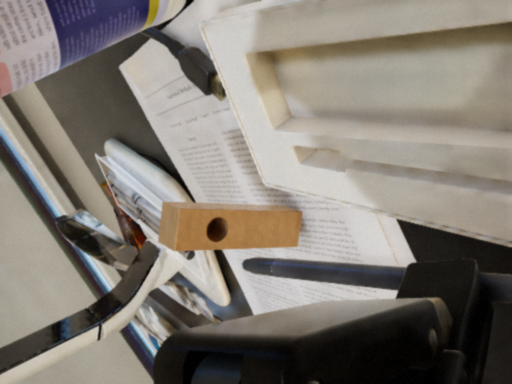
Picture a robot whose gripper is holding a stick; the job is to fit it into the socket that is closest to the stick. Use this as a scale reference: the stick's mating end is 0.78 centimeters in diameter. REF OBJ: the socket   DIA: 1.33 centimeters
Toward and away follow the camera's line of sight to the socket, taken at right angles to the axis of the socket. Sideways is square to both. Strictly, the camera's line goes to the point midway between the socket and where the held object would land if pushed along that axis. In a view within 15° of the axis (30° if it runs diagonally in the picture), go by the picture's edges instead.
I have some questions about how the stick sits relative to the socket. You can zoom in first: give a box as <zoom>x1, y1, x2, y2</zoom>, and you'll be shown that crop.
<zoom>150, 180, 290, 320</zoom>
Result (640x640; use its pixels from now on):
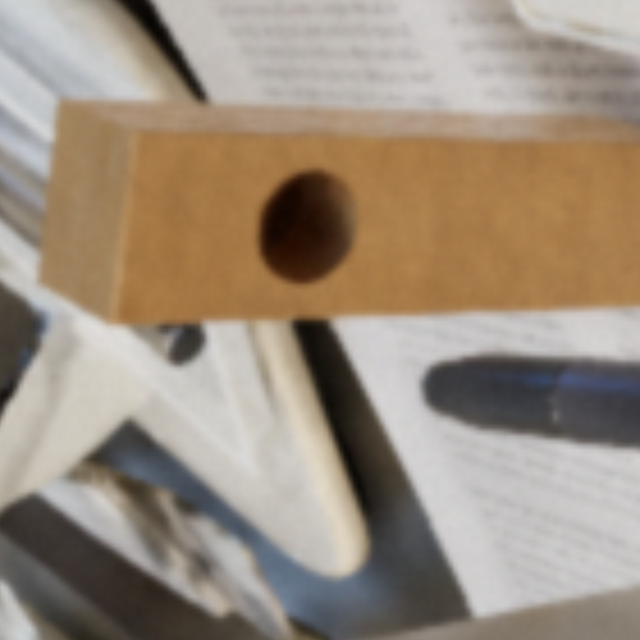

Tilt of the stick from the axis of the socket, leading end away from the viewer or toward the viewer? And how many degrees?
0°

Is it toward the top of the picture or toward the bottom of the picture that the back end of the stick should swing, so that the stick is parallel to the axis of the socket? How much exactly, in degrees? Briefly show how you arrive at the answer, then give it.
Leading end at (433, 386)
20 mm back along its center line: (570, 399)
If it were straight, that would be at (551, 446)
The difference has a component of 50.4 px toward the top of the picture
At about 10.46 px/mm, that's 50.4 / 10.46 = 4.8 mm
Its back end leans asin(4.8 / 20) = 14° that way, so its leading end points toward the bottom of the picture
Answer: down, 14°

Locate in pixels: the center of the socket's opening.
(309, 227)

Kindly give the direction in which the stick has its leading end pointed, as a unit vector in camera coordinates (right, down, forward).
[-0.68, 0.05, 0.73]

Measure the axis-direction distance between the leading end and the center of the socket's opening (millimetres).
29.8 mm

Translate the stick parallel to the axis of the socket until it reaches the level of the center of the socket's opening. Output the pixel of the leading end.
(285, 311)
